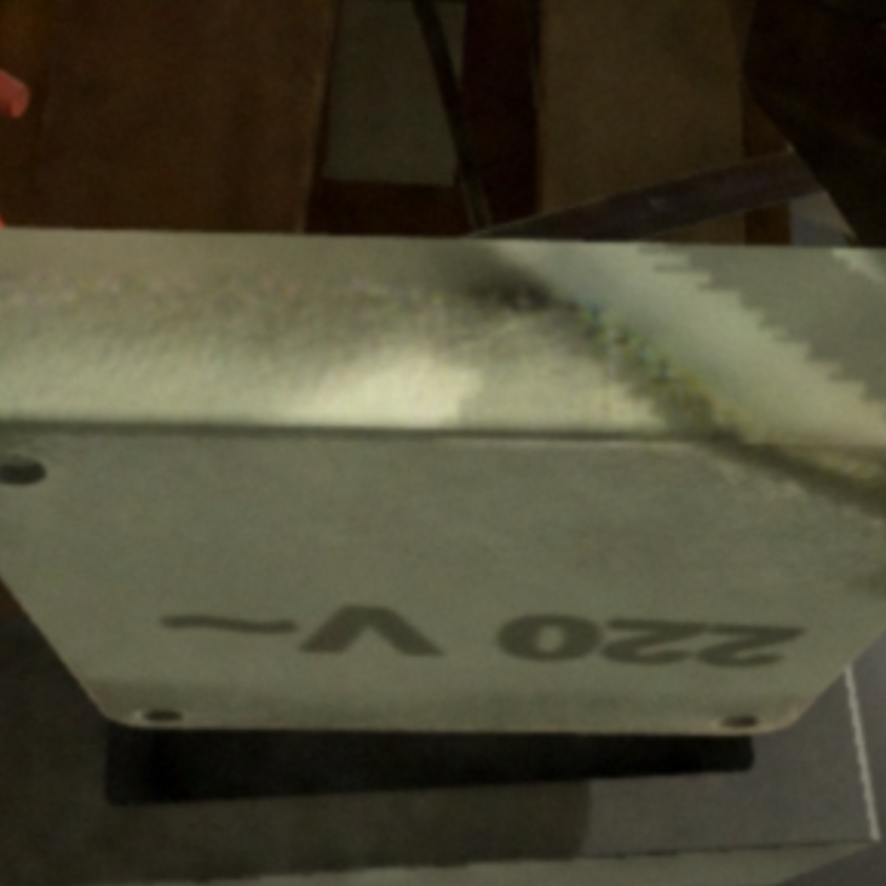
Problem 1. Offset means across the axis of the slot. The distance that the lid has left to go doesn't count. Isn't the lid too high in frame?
Yes
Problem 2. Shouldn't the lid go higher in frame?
No
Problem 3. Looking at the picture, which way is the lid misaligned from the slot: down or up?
Up
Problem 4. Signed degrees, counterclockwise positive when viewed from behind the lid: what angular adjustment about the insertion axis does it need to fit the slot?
+4
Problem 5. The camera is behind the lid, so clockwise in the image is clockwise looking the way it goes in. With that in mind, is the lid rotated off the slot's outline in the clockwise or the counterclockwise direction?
It's rotated off in the clockwise direction.
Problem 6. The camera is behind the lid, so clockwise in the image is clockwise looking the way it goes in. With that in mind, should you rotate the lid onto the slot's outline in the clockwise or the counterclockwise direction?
Rotate it in the counterclockwise direction.
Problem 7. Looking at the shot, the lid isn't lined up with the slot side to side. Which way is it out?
Right
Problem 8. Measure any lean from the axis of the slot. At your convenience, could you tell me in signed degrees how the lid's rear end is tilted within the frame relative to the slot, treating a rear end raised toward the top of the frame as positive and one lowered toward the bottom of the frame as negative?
+3°
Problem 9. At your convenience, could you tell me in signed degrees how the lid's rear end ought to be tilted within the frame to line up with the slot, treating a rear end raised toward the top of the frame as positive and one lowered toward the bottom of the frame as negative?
-3°
